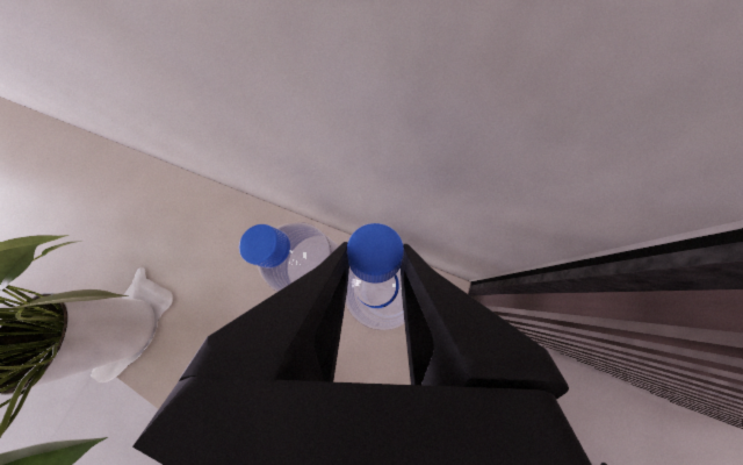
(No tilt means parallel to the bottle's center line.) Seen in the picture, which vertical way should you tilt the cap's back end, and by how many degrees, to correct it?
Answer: Down, 12°
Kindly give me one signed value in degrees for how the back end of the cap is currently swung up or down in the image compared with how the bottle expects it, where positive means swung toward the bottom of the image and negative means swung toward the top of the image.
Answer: -12°
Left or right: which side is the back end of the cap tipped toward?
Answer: Right
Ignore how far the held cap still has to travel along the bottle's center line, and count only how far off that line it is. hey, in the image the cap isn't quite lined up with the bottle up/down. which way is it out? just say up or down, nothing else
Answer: up
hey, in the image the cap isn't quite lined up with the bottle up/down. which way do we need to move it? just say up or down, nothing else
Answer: down
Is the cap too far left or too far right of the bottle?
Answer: right
